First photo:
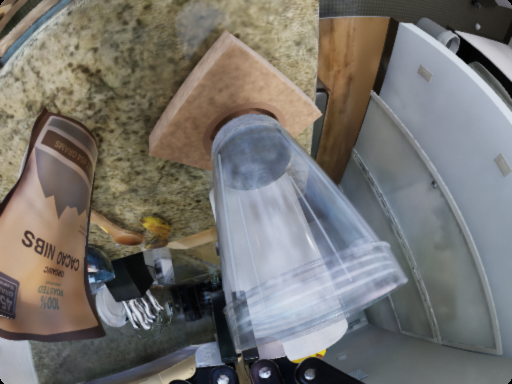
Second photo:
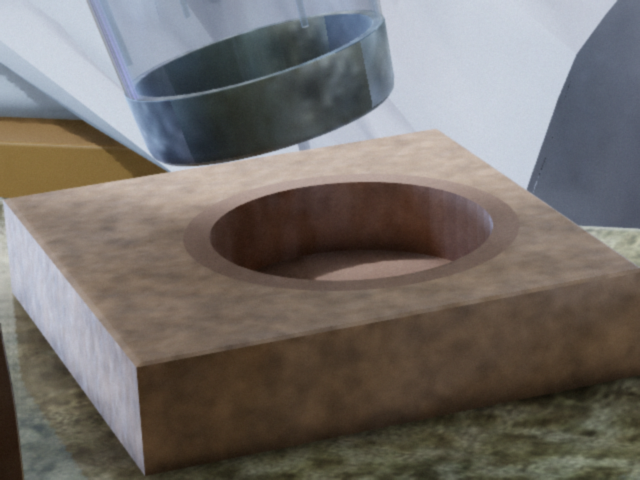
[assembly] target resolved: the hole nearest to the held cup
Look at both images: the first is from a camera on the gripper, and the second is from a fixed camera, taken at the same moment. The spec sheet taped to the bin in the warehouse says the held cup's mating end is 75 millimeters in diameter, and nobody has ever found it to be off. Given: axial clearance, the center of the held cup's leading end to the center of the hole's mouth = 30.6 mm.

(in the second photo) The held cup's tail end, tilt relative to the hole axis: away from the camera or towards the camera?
Away

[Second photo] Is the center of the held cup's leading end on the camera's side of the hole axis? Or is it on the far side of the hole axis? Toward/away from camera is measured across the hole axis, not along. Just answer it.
Far side

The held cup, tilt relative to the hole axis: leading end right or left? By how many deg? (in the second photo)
Right, 13°

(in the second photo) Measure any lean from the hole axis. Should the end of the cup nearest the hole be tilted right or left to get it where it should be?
left
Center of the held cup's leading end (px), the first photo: (249, 146)
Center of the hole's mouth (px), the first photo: (245, 136)
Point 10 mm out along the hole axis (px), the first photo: (248, 143)
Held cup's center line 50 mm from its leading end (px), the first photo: (265, 182)
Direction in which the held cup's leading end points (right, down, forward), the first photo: [-0.27, -0.71, 0.65]
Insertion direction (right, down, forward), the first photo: [-0.30, -0.84, 0.45]
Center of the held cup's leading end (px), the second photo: (274, 124)
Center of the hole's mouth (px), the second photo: (350, 228)
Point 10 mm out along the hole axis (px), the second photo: (349, 195)
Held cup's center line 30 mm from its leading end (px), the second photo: (244, 22)
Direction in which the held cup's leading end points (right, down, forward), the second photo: [0.27, 0.92, 0.27]
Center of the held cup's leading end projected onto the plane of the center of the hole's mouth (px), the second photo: (280, 227)
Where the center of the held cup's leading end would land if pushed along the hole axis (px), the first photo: (240, 124)
